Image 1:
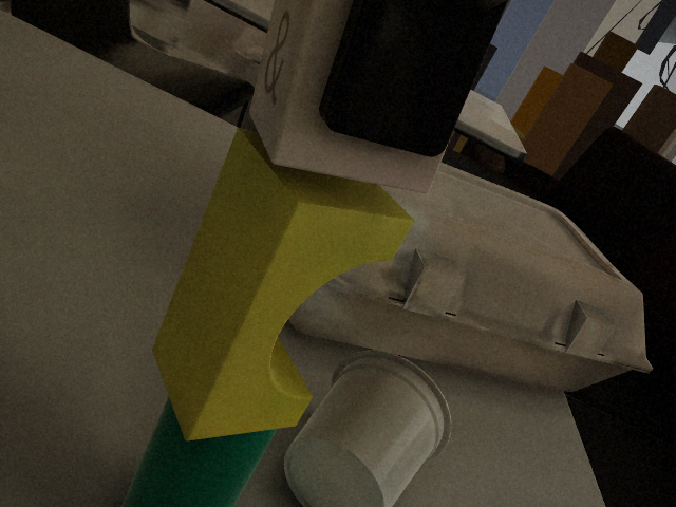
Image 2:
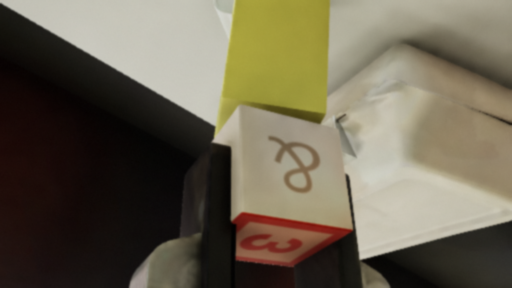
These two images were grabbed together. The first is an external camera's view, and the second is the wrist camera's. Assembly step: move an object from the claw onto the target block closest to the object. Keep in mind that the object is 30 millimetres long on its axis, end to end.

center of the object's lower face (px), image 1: (333, 152)
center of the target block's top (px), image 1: (326, 173)
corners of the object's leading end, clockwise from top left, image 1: (248, 114), (377, 143), (429, 195), (271, 165)
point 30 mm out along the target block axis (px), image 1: (396, 27)
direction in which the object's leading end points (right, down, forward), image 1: [-0.28, 0.87, 0.41]
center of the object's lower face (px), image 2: (266, 143)
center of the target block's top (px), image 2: (265, 130)
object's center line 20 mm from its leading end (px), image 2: (269, 207)
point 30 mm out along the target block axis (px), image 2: (256, 230)
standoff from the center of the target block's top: 4 mm
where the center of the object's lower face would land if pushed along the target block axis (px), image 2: (267, 129)
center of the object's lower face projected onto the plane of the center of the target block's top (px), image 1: (323, 171)
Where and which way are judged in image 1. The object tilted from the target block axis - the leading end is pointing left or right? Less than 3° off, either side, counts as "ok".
right
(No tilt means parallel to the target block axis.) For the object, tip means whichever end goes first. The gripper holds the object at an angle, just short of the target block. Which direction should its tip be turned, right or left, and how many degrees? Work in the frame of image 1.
Left, 9 degrees
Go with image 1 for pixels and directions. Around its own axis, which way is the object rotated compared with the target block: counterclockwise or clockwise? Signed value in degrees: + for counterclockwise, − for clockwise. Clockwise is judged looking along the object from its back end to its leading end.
-17
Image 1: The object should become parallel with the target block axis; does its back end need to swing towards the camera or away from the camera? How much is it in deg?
towards, 1°
